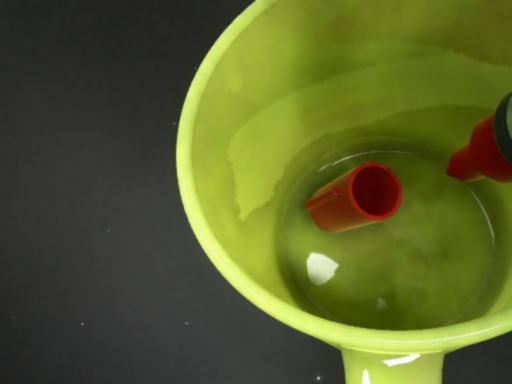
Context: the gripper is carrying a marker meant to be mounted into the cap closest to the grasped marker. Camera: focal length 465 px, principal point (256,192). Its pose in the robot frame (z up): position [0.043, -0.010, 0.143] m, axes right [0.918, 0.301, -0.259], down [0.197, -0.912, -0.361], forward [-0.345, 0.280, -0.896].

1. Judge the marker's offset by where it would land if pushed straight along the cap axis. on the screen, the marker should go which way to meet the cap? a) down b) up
b

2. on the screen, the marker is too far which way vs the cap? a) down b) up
a

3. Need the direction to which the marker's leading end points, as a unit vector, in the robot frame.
[-0.47, 0.00, -0.88]

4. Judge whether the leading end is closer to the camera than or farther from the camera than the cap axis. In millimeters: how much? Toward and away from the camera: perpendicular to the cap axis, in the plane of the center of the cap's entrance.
1.3 mm farther

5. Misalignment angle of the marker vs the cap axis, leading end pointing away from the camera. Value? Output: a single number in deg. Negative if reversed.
2.6

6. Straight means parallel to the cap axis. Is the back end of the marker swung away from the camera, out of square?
No

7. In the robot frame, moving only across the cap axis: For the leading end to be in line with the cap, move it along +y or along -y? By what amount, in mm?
1.3 mm +y

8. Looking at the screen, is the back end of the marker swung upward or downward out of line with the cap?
upward

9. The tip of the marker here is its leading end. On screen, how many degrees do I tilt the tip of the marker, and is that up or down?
1.9°, up
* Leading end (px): (447,173)
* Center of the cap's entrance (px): (375,190)
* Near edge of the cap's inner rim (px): (354,199)
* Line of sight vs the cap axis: 31.6 deg
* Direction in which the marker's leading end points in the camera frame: [-0.20, 0.22, 0.95]
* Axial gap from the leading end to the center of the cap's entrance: 30.0 mm
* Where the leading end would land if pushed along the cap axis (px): (383,197)
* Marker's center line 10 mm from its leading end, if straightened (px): (477,161)
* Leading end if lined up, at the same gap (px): (438,164)
